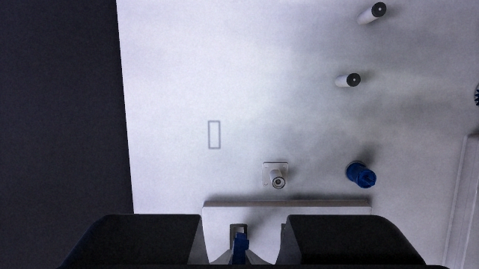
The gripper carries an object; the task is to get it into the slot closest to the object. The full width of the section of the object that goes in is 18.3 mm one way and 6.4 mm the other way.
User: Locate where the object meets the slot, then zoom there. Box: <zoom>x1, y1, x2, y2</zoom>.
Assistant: <zoom>190, 169, 290, 269</zoom>
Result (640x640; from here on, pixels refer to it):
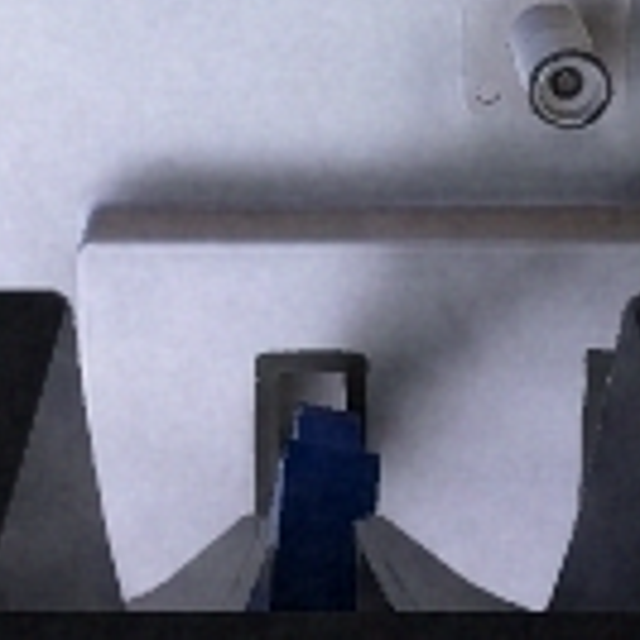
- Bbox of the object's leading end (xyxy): [267, 402, 360, 573]
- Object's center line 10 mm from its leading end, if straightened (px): [314, 552]
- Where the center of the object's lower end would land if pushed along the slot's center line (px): [313, 447]
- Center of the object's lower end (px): [313, 488]

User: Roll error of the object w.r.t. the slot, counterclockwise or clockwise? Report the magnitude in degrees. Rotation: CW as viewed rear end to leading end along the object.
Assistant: 10° clockwise

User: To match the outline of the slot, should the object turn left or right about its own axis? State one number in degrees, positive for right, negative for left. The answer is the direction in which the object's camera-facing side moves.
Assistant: -10

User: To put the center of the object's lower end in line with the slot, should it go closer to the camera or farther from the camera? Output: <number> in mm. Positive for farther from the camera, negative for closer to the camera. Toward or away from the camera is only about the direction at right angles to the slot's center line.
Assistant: 0.6

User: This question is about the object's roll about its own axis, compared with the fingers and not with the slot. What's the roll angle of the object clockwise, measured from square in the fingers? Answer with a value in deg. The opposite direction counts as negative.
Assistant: 10

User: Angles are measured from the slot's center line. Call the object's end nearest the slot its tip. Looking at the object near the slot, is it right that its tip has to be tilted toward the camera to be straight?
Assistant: Yes

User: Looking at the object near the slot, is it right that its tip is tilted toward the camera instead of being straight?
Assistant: No
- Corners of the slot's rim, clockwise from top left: [276, 371], [346, 372], [344, 532], [275, 532]
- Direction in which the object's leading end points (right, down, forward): [0.00, -0.12, 0.99]
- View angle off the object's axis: 31°
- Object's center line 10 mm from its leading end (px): [313, 546]
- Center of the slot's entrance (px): [310, 452]
